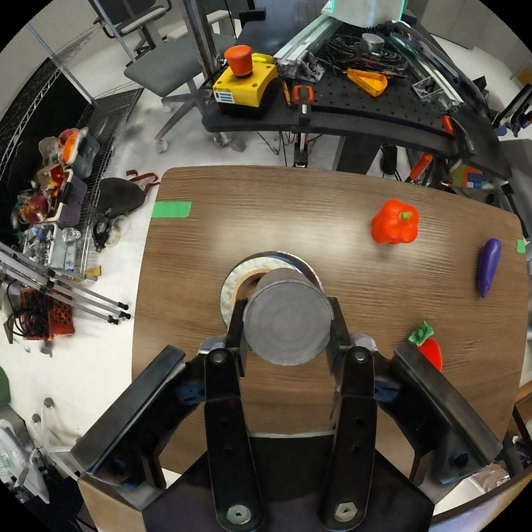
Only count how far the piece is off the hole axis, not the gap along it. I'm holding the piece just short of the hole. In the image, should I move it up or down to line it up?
down
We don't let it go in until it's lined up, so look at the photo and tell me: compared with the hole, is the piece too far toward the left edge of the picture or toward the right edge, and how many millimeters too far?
Toward the right edge, 14.8 mm
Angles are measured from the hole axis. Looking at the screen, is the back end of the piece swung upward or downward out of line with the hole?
downward
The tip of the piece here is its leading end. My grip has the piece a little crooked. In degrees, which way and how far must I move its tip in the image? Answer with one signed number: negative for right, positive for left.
-3°
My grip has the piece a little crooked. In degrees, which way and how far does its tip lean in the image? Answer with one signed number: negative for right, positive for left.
3°
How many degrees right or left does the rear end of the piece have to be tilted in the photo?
3° left.
